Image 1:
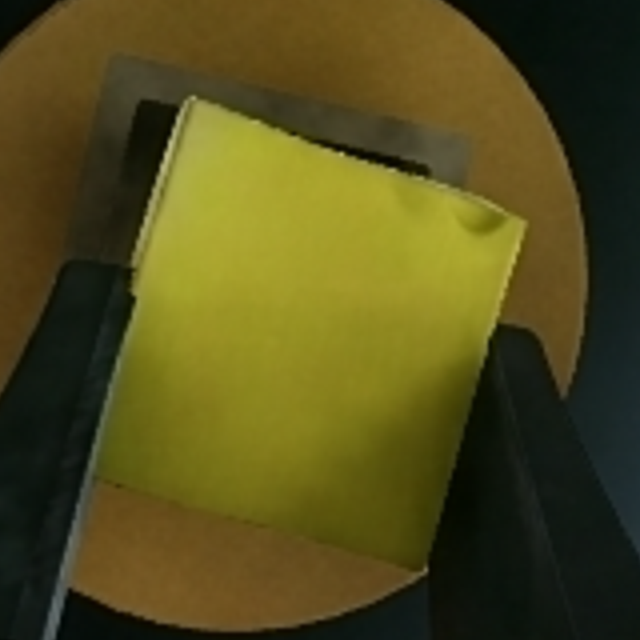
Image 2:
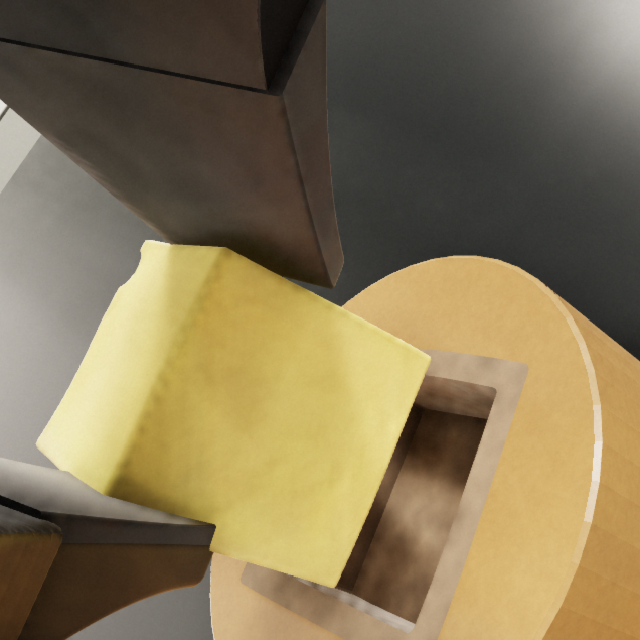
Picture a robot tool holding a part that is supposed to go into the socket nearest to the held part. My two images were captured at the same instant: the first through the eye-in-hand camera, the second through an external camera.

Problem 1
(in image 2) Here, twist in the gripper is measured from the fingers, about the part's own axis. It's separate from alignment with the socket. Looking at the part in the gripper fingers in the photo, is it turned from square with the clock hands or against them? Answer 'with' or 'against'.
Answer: with

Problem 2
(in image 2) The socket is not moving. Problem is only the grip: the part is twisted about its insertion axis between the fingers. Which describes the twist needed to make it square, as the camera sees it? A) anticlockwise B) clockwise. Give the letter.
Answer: A

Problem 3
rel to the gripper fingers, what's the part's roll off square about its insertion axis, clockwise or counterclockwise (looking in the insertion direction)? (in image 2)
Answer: clockwise

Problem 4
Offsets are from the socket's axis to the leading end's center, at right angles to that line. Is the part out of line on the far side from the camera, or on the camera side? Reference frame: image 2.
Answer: On the far side from the camera, 1 mm.

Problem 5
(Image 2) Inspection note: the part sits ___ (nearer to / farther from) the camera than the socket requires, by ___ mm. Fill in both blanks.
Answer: Farther from, 1 mm

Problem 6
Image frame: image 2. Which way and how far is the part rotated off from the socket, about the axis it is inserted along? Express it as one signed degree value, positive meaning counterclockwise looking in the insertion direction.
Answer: -5°

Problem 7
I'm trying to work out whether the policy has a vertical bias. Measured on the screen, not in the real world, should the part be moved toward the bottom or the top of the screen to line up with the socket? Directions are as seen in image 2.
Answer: Bottom

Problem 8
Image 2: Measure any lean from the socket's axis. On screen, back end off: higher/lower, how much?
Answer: Lower, 2°

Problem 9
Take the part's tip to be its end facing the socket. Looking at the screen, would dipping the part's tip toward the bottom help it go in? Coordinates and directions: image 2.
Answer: Yes

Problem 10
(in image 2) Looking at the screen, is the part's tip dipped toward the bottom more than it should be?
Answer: No

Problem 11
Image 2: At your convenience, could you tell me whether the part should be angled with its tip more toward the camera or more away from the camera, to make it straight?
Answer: Away

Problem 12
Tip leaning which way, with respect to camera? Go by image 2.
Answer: Toward the camera.
